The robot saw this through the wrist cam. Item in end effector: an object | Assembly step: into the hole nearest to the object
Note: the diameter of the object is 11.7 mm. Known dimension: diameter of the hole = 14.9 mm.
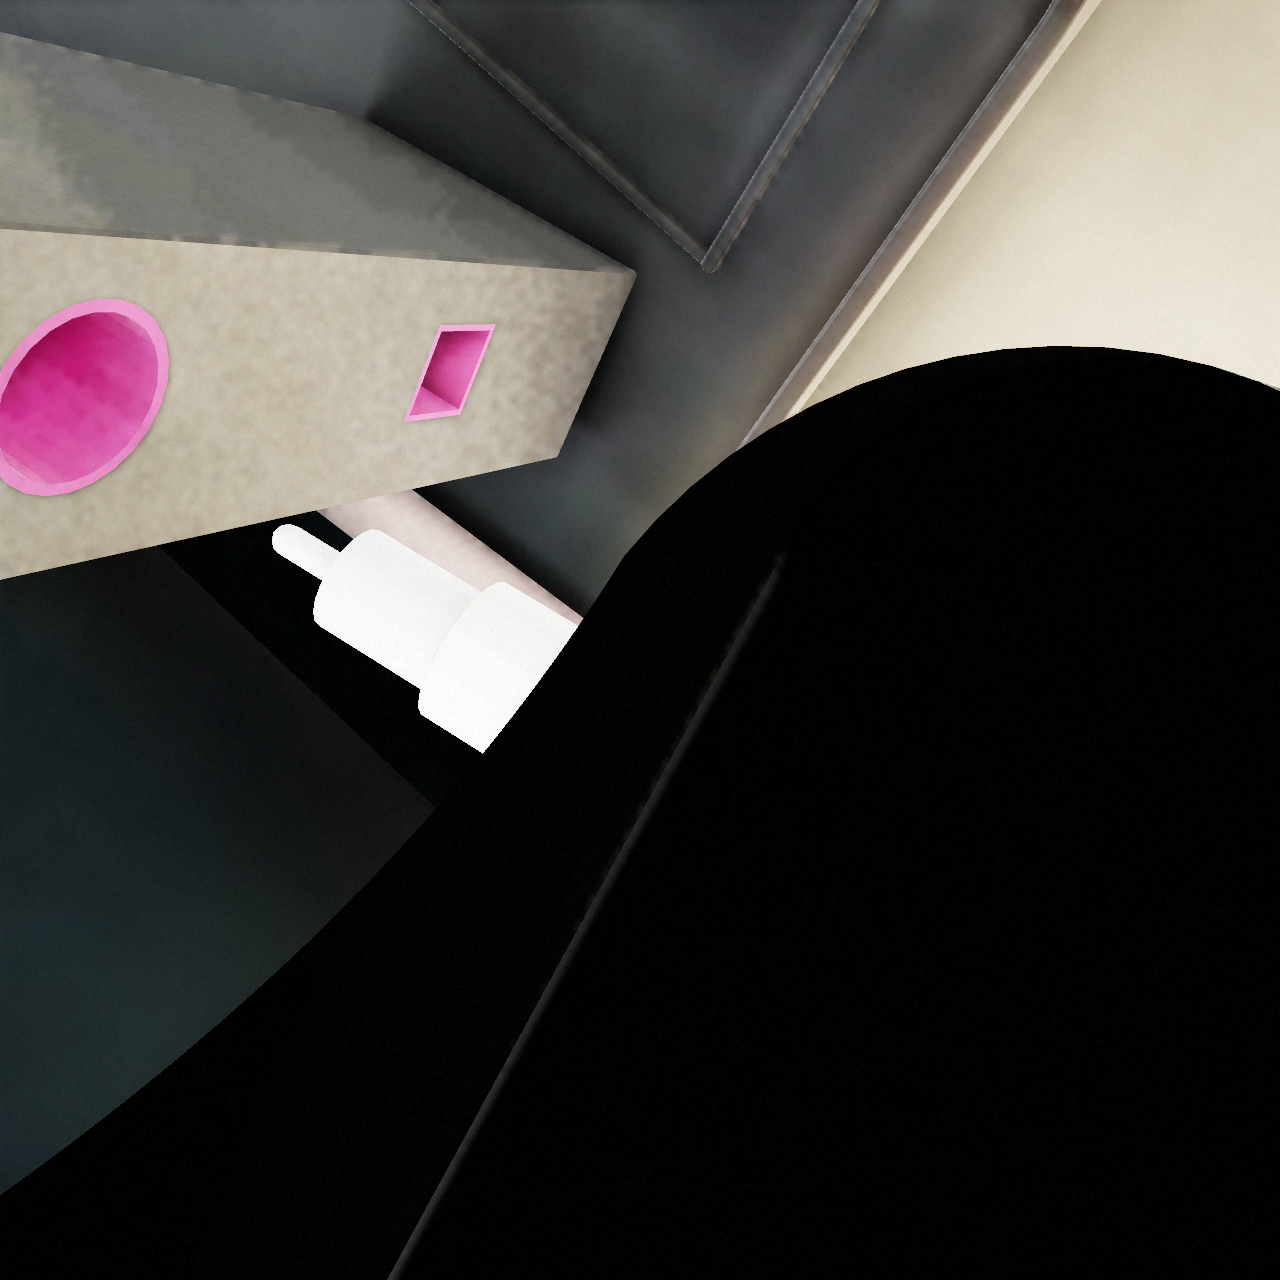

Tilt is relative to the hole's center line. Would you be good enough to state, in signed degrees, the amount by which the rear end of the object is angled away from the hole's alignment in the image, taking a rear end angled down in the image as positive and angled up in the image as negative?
-3°

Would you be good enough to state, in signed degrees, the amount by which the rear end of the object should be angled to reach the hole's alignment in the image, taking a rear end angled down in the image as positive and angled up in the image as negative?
+3°

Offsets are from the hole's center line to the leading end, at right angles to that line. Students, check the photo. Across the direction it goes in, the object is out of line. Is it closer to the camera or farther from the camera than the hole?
Farther

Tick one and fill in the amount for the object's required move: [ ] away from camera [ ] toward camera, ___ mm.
Toward camera, 4.4 mm

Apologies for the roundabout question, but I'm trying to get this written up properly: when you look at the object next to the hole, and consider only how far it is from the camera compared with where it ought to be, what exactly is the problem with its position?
It's too far from the camera

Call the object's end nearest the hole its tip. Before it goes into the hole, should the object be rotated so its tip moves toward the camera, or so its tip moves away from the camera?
It should be rotated so its tip moves away from the camera.
